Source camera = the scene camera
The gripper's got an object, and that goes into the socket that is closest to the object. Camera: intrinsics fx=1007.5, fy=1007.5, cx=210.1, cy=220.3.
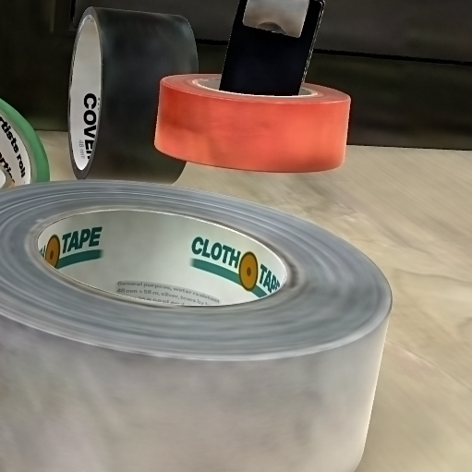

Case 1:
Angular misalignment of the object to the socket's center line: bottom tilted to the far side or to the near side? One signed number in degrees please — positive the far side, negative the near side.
-4.7

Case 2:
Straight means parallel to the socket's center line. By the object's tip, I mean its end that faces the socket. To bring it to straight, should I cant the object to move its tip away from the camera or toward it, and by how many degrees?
Tip away from the camera, 4.7°

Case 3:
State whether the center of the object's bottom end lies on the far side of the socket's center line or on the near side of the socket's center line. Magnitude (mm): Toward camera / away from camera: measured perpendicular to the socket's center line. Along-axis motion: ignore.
12.2 mm to the near side

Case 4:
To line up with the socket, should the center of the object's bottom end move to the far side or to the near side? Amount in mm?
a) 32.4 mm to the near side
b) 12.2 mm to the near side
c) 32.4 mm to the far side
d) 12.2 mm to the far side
d

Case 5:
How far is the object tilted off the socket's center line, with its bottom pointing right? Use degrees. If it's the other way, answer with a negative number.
+3.0

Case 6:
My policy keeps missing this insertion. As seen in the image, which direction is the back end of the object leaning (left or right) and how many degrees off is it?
Left, 3.0 degrees
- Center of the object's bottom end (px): (248, 152)
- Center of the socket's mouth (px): (162, 253)
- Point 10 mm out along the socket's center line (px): (166, 223)
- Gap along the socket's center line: 38.6 mm
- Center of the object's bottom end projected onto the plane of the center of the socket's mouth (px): (228, 278)
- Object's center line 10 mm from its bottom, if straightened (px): (253, 118)
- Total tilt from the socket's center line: 5.6°
